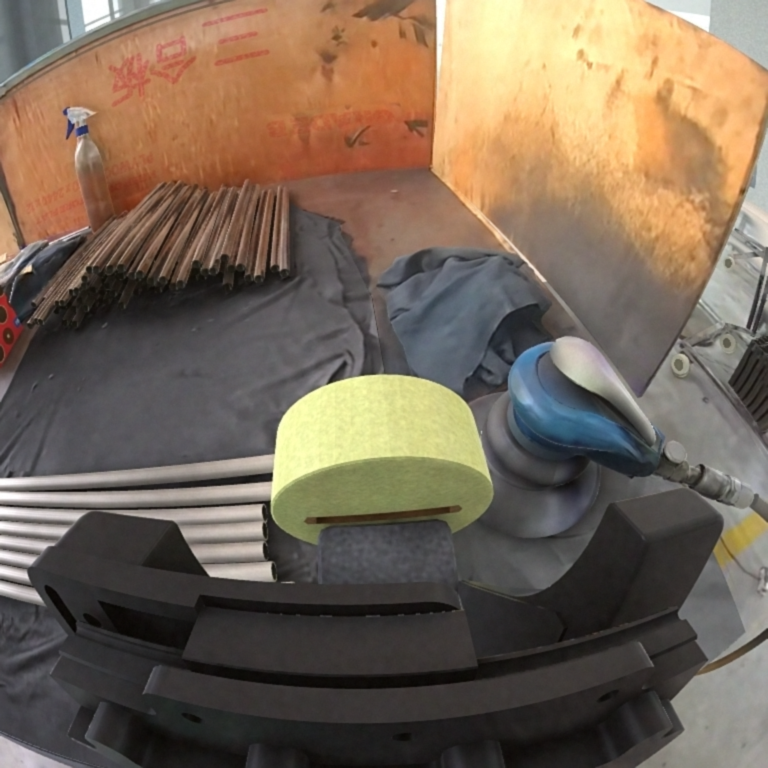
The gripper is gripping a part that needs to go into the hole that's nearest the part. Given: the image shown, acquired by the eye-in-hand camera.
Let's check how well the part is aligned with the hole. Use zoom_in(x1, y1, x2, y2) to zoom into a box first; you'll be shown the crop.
zoom_in(270, 420, 550, 700)
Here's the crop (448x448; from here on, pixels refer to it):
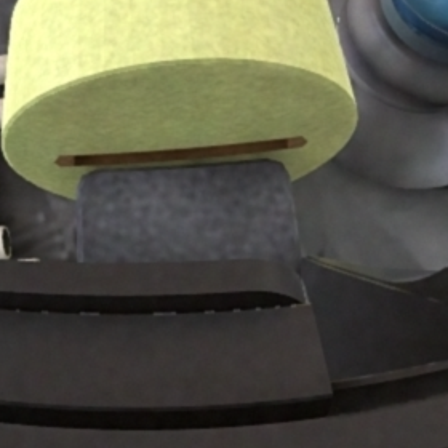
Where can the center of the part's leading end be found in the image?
x=182, y=164
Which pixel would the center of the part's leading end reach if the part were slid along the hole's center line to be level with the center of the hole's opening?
x=182, y=162
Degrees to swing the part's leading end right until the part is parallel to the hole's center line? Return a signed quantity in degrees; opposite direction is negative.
-1
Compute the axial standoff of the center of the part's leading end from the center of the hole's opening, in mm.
1 mm
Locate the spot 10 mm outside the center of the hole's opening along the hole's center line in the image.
x=184, y=188
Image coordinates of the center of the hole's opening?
x=181, y=154
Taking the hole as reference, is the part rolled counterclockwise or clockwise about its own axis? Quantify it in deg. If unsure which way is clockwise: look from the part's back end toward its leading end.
clockwise, 1 degree
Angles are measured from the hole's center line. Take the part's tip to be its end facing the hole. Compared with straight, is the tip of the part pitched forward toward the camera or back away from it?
The tip is pitched forward toward the camera.
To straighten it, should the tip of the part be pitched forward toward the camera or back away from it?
The tip should be pitched back away from the camera.
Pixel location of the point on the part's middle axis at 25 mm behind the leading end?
x=189, y=251
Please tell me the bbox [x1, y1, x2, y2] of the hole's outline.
[67, 137, 295, 165]
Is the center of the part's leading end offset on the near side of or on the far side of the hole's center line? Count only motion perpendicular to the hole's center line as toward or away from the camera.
far side
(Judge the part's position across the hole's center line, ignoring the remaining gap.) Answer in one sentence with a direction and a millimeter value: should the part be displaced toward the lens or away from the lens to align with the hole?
It should be displaced 6 mm toward the lens.
